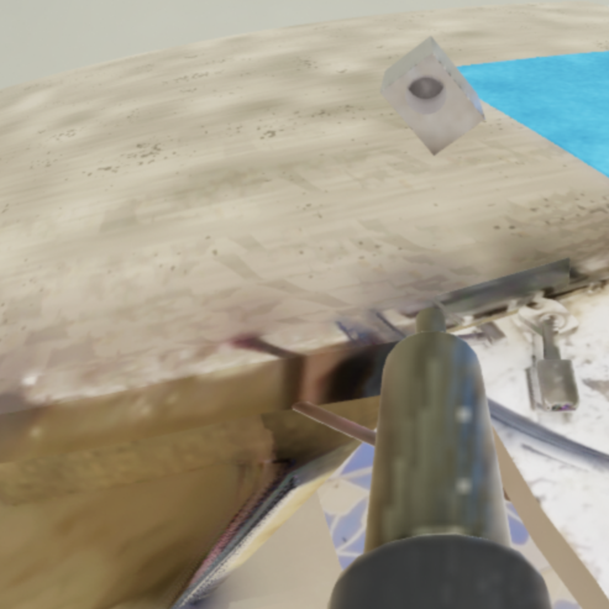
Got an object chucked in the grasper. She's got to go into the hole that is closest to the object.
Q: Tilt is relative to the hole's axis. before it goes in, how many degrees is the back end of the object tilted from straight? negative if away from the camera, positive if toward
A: +13°
